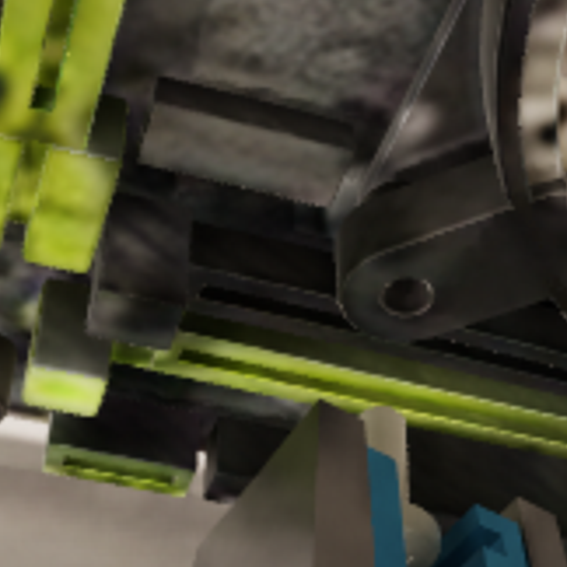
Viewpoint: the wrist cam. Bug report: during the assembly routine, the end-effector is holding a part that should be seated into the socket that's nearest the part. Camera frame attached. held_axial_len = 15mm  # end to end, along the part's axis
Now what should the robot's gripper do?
Tilt the part's back end 2 deg to the right and 9 deg further from the camera, pivoting on its leading end. Shift the part 3.1 mm to the right. Then guide it straight in.
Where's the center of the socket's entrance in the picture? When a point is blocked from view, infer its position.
[407, 297]
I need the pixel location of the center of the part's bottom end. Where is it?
[380, 420]
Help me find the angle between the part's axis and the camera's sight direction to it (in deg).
43 deg
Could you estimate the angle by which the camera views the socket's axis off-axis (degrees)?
46 deg
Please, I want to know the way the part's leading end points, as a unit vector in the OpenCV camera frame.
[0.09, -0.69, 0.72]
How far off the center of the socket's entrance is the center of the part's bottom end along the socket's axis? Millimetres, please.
12.7 mm
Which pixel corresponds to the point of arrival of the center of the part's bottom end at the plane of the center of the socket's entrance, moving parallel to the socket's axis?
[371, 304]
